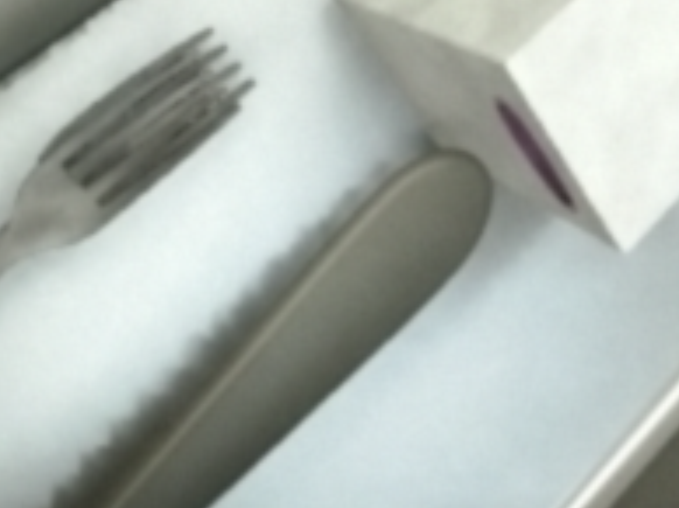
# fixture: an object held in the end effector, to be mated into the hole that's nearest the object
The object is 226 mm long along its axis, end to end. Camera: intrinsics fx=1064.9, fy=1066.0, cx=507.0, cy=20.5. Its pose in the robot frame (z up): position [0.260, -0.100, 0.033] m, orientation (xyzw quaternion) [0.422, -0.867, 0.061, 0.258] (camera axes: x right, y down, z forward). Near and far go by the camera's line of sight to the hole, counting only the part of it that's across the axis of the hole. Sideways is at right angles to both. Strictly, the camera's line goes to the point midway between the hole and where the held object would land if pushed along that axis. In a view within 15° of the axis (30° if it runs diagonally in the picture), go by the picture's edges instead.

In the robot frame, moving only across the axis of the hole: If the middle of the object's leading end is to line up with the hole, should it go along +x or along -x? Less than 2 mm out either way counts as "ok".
-x
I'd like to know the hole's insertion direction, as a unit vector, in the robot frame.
[0.00, -1.00, 0.00]
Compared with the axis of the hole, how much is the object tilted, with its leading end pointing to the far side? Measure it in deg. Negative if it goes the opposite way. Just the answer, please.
-1
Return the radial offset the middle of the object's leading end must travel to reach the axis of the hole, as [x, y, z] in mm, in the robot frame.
[-4.1, 0.0, 1.9]
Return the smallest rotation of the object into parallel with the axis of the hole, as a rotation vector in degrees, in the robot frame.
[0, 0, -1]
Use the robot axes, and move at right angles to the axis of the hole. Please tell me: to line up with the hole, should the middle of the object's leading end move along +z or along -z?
+z
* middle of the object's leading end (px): (483, 163)
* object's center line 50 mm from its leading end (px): (219, 426)
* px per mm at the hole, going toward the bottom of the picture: 6.8
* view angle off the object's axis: 78°
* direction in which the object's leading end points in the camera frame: [0.69, -0.65, 0.31]
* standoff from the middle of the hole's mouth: 6.6 mm
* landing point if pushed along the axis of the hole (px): (514, 133)
